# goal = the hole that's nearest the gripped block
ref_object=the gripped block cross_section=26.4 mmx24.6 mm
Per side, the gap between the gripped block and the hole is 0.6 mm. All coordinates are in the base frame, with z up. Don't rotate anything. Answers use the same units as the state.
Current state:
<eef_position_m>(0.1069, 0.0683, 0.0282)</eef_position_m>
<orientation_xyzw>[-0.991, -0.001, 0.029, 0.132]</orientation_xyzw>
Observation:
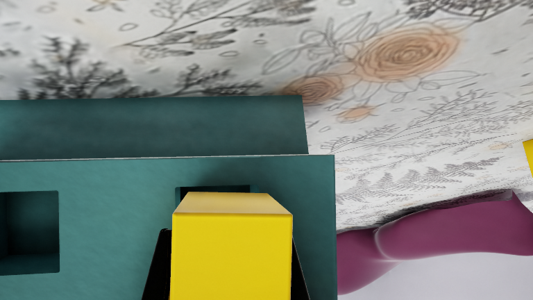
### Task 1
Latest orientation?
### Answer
[-0.991, -0.001, 0.029, 0.132]
